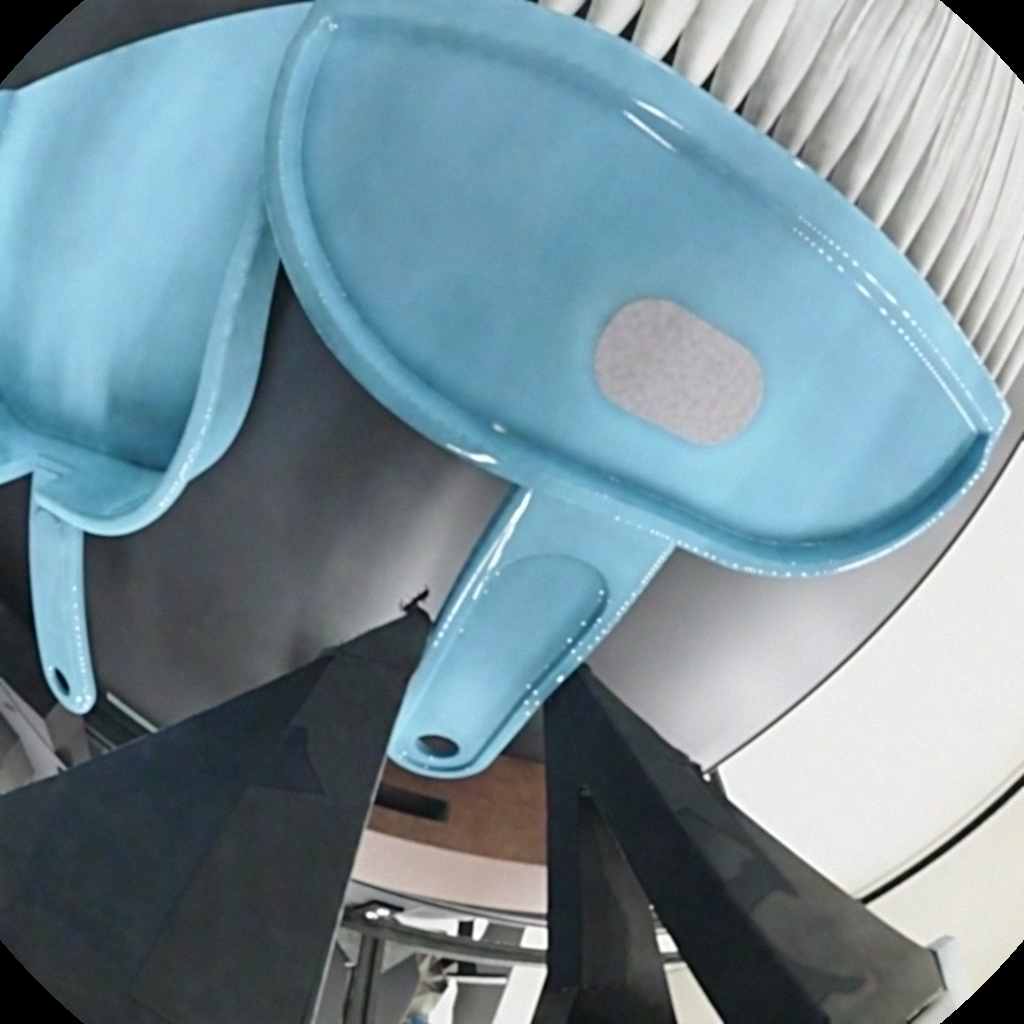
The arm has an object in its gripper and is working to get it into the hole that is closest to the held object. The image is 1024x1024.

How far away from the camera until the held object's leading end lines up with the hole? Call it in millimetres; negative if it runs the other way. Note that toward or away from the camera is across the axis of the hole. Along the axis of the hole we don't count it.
0.1

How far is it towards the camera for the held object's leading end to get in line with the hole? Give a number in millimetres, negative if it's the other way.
-0.1

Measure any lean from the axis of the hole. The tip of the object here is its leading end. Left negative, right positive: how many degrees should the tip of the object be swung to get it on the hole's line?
5°

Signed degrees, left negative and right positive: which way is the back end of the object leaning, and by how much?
+5°

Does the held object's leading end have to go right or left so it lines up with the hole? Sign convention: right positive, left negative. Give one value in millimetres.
-0.1

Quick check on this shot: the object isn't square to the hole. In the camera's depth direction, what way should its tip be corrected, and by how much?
Toward the camera, 4°

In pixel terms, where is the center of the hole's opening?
(400,800)

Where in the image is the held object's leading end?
(420,763)

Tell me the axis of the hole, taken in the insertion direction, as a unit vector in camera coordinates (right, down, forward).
[-0.37, 0.84, 0.39]

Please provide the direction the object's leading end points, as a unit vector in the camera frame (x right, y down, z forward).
[-0.44, 0.77, 0.46]

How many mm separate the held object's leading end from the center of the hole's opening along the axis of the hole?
24.3 mm

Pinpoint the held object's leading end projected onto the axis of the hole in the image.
(420,762)

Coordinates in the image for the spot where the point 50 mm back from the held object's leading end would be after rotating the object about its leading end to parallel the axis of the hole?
(485,631)
